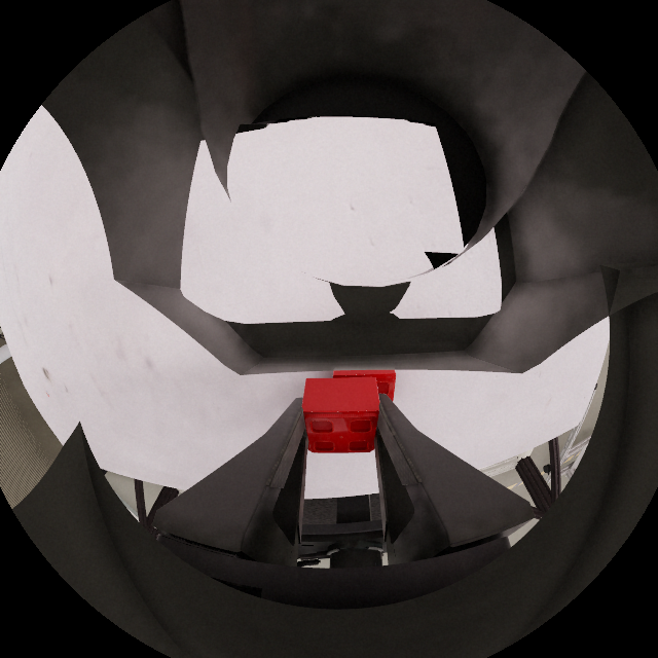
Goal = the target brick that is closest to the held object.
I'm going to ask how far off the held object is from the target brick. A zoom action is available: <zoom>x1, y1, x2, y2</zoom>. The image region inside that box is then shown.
<zoom>260, 290, 460, 490</zoom>
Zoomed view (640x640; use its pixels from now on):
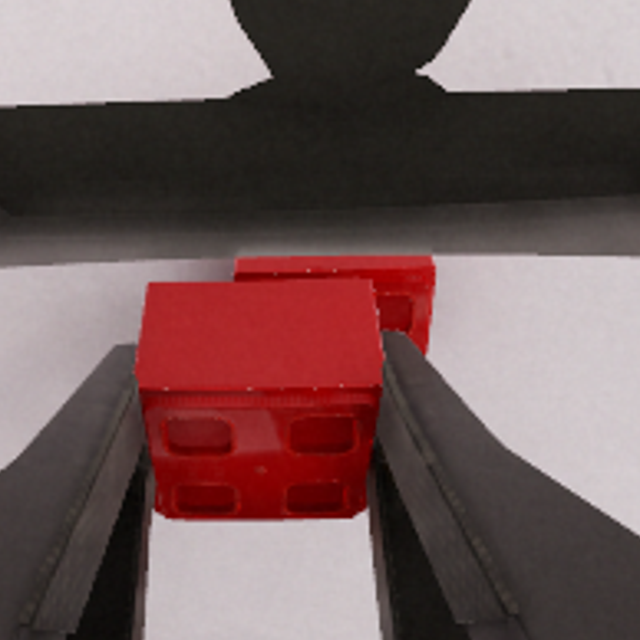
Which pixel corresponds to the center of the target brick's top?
[334, 358]
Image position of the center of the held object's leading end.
[259, 354]
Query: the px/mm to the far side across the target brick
4.8
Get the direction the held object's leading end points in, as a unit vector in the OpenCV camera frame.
[0.03, -0.53, 0.84]
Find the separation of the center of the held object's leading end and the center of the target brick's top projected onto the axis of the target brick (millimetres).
5.3 mm
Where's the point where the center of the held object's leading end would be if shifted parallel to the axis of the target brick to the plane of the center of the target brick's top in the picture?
[259, 333]
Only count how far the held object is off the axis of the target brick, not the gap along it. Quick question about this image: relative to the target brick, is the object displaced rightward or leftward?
It's displaced leftward.
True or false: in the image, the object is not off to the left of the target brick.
False
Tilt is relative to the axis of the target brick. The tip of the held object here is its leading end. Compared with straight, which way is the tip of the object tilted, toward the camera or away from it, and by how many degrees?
Toward the camera, 10°
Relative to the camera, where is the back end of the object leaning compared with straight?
Away from the camera
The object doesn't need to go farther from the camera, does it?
Yes, it does.
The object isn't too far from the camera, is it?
No, it isn't.
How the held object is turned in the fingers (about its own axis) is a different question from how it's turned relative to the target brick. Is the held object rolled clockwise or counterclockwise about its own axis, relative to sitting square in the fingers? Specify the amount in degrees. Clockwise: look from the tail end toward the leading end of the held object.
0°
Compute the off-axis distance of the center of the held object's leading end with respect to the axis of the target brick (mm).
12.9 mm
